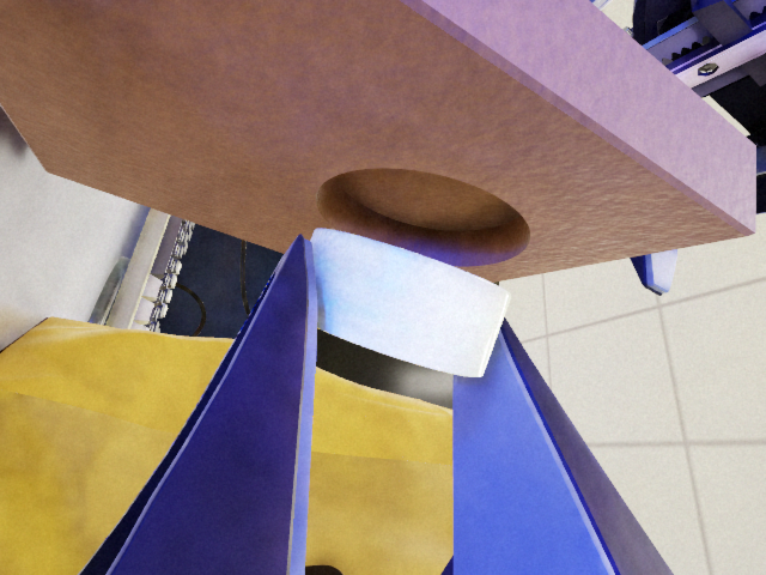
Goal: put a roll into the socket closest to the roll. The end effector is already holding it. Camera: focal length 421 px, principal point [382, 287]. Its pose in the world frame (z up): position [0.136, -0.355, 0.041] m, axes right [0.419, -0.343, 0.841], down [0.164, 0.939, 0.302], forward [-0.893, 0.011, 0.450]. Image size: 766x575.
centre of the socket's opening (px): [419, 228]
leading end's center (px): [411, 263]
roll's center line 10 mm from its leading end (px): [397, 306]
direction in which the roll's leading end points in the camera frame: [0.32, -0.95, 0.01]
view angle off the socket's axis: 68°
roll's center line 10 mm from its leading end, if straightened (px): [402, 306]
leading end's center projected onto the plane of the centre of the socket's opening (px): [419, 226]

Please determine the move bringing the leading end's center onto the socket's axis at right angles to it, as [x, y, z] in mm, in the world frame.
[-0.6, 0.2, 0.4]

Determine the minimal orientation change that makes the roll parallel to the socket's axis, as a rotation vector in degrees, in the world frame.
[0, 0, -14]

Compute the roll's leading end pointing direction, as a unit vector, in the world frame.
[-0.03, -1.00, -0.01]

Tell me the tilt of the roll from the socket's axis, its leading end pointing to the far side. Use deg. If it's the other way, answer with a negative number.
-12

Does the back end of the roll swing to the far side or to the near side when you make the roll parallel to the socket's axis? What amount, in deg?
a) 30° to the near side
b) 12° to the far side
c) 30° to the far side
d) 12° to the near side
d

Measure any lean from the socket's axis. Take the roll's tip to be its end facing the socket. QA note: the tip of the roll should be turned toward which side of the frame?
Left
